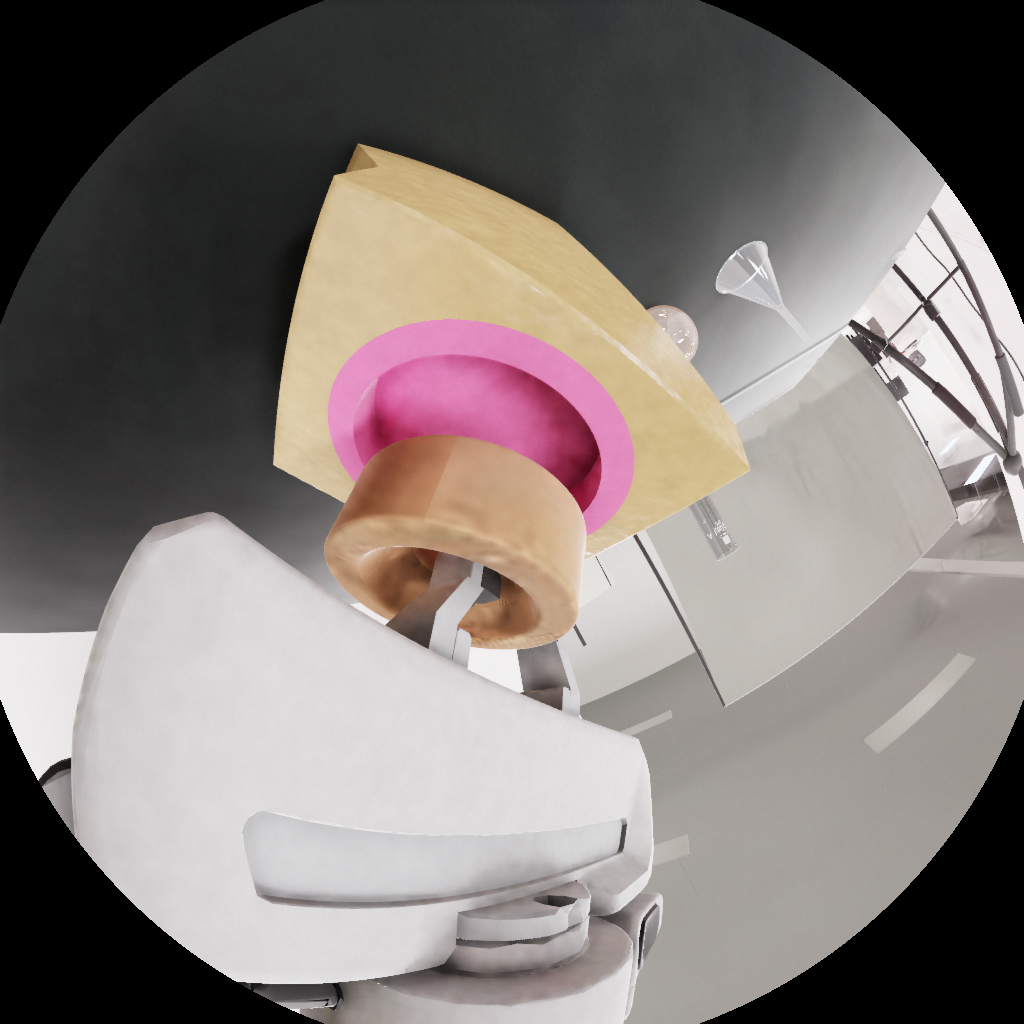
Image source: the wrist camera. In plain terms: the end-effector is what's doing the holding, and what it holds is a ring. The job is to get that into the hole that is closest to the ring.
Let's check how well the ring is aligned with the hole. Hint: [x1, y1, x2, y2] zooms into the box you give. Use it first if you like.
[320, 190, 830, 700]
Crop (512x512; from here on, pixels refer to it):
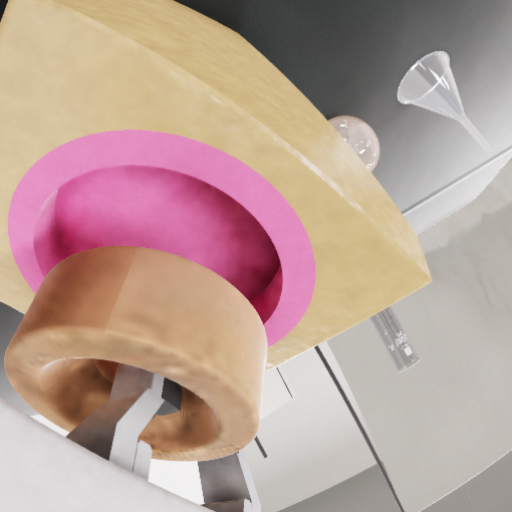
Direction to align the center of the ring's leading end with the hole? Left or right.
left
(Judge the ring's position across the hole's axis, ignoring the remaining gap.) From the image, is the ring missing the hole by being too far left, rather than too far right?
No
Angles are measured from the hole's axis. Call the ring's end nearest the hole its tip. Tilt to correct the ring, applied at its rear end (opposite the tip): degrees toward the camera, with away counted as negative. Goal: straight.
-3°
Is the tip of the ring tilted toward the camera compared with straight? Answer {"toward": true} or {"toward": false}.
{"toward": false}
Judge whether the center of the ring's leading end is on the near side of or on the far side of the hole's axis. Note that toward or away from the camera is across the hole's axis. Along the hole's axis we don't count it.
far side
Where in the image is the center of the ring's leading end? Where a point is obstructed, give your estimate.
[148, 336]
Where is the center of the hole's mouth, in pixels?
[151, 278]
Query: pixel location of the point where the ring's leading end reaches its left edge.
[40, 300]
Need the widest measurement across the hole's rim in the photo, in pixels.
256
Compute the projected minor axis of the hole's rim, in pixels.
176
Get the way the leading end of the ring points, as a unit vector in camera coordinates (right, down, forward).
[0.17, -0.76, 0.63]
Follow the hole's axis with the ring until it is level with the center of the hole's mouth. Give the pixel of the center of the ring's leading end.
[157, 307]
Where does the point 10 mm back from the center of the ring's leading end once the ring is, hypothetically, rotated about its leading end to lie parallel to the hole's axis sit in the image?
[141, 361]
